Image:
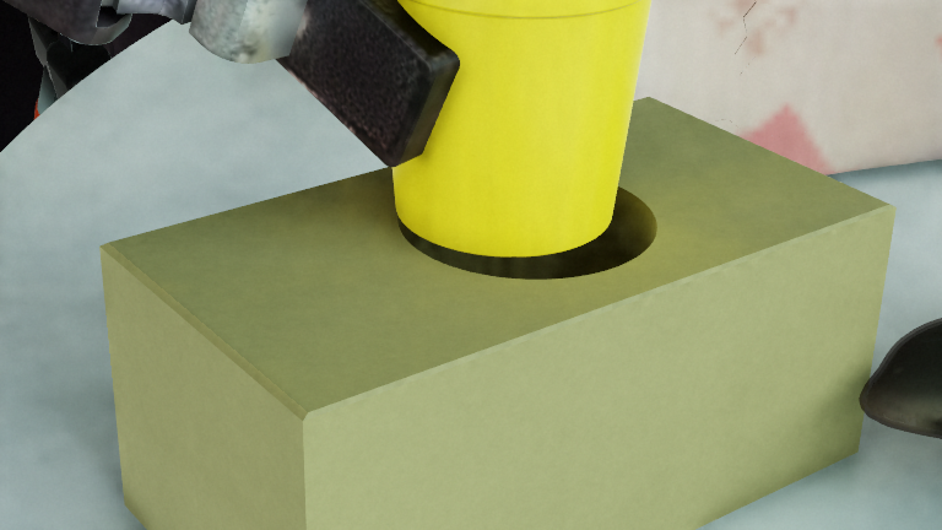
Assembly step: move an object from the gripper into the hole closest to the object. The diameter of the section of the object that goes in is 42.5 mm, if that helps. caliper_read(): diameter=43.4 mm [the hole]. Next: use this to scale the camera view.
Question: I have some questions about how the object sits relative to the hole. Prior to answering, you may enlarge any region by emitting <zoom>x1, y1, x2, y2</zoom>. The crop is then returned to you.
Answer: <zoom>340, 0, 830, 490</zoom>
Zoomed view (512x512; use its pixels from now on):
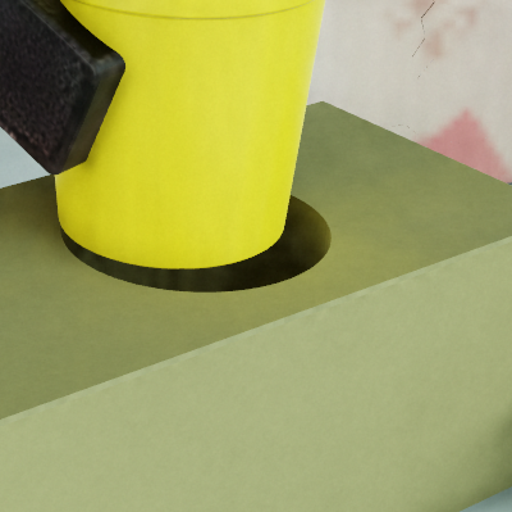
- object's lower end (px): (171, 218)
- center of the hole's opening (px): (195, 229)
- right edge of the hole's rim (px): (331, 234)
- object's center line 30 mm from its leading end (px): (179, 41)
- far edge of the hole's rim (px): (196, 175)
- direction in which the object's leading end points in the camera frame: [-0.03, 0.89, 0.46]
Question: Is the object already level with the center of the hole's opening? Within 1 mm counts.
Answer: yes
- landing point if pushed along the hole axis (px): (171, 221)
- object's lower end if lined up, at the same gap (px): (195, 226)
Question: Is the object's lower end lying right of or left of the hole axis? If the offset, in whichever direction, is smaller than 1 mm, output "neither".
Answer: left
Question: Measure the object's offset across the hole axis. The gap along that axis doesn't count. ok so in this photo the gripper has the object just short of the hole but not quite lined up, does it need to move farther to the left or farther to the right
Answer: farther to the right
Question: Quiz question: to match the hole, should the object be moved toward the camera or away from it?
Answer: Toward it
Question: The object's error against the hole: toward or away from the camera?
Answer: Away
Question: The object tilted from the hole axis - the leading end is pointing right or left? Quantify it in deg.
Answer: left, 1 degree
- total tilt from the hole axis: 1 degree
